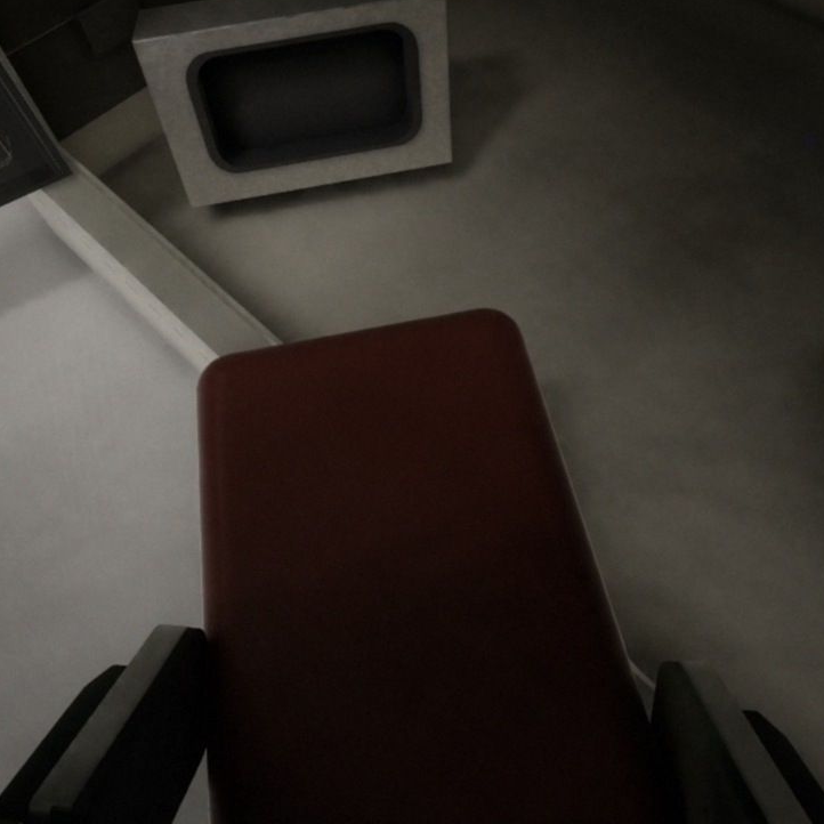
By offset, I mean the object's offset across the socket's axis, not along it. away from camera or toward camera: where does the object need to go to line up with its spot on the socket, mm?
toward camera, 5 mm
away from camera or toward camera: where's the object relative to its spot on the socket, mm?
away from camera, 5 mm
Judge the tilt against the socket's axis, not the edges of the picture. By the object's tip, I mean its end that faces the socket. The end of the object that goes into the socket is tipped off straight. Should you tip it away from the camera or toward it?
away
